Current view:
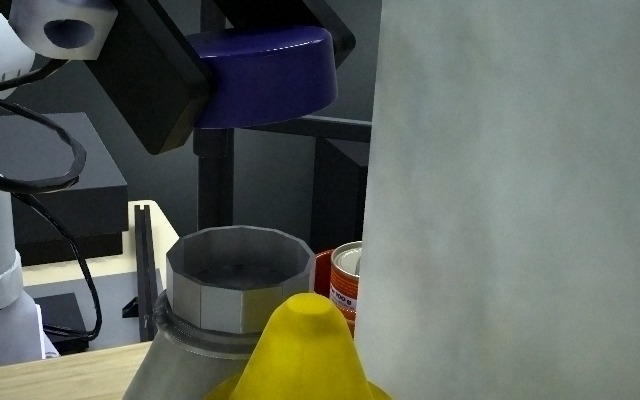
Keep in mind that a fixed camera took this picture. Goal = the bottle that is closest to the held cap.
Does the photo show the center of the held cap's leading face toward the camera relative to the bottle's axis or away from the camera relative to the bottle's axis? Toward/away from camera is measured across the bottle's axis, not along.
Away
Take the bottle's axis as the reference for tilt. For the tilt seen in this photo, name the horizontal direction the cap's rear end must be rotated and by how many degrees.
Right, 8.2°
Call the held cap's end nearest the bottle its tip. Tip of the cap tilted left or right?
Right
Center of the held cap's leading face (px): [248, 103]
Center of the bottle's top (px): [242, 254]
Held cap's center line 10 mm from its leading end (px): [242, 58]
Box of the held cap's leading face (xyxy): [157, 82, 337, 129]
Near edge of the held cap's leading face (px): [247, 127]
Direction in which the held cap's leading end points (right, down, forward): [0.08, 0.93, 0.36]
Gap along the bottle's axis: 34 mm
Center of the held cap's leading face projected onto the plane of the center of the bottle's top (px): [244, 243]
